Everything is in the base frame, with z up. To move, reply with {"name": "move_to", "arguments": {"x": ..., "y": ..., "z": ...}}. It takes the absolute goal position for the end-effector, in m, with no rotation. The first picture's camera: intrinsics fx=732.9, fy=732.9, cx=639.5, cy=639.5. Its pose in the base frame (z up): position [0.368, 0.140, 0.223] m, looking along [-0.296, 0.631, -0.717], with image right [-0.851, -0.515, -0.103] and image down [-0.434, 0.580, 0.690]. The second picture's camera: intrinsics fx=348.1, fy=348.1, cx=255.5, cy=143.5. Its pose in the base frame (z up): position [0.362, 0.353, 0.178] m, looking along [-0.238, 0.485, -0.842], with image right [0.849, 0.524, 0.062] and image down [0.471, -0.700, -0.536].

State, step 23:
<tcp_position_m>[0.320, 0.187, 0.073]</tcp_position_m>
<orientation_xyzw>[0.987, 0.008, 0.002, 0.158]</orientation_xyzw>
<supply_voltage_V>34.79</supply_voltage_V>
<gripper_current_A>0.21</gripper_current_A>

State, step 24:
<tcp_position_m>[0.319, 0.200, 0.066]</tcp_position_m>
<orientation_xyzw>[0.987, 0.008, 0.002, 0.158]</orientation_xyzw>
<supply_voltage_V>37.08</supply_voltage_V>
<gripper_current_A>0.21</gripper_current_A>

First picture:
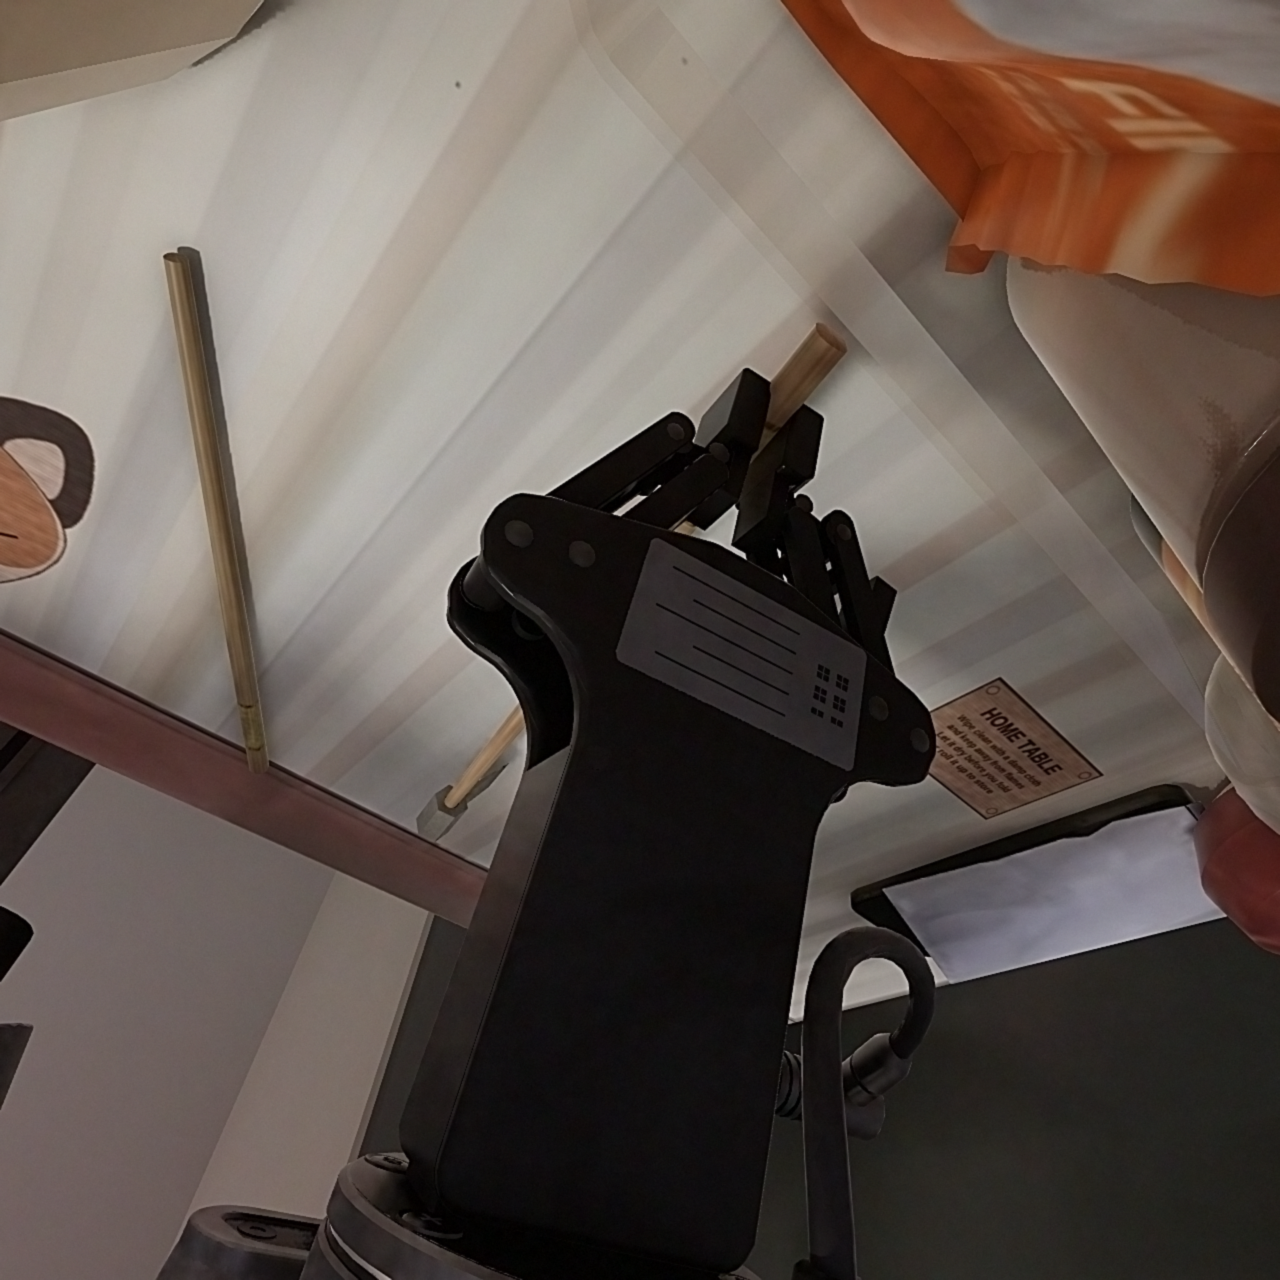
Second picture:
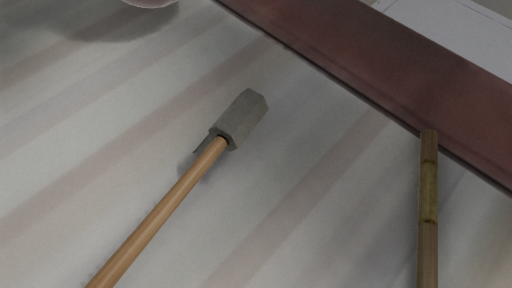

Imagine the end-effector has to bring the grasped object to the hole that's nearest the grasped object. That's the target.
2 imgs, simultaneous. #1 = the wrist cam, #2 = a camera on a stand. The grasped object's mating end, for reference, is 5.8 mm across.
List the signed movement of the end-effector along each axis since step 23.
[-0.001, 0.013, -0.007]

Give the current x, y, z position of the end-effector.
[0.319, 0.200, 0.066]

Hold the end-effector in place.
{"name": "move_to", "arguments": {"x": 0.319, "y": 0.200, "z": 0.066}}

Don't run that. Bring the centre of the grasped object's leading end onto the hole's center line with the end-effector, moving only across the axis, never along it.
{"name": "move_to", "arguments": {"x": 0.318, "y": 0.200, "z": 0.065}}

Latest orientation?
[0.987, 0.008, 0.002, 0.158]
